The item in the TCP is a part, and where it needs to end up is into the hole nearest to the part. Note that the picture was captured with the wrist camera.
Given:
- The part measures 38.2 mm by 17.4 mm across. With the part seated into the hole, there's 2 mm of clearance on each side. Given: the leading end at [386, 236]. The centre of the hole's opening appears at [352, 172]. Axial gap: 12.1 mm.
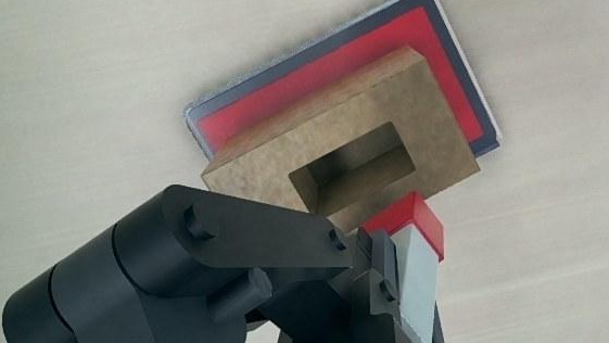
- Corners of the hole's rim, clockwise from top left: [286, 174], [391, 120], [417, 170], [315, 223]
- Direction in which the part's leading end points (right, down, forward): [0.07, -0.25, 0.97]
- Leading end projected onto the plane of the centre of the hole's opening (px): [383, 222]

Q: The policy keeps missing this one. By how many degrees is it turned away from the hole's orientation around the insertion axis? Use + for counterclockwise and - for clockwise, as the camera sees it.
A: 10°

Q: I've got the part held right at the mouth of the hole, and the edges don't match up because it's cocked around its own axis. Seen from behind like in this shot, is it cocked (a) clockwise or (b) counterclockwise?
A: b

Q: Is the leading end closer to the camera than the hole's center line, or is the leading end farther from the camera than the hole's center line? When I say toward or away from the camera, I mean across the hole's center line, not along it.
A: Farther

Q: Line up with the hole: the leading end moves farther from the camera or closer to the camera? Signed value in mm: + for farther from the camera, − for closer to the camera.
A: -22

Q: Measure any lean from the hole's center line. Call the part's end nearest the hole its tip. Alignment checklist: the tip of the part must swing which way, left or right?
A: left

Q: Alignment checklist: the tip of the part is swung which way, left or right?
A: right

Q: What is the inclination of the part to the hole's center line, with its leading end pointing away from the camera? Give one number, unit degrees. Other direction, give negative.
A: -1

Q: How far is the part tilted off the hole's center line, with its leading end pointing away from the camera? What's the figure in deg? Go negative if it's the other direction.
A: -1
